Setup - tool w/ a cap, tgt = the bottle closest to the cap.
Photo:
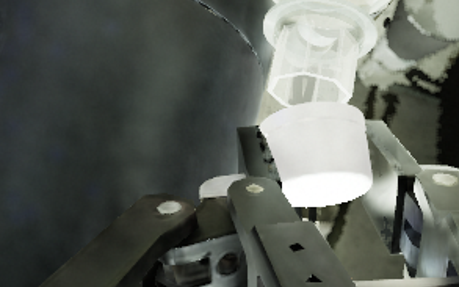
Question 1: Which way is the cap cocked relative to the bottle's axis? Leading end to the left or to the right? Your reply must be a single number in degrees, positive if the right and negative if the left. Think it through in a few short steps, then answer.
Leading end at [310, 125]
10 mm back along its center line: [314, 158]
If it were straight, that would be at [304, 158]
The difference has a component of 9.7 px to the right
At about 3.71 px/mm, that's 9.7 / 3.71 = 2.6 mm
Its tail end leans asin(2.6 / 10) = 15° that way, so its leading end points to the left
So: -15
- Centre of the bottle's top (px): [308, 93]
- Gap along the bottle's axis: 8.7 mm
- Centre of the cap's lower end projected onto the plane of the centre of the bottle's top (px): [314, 98]
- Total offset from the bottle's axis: 2.9 mm
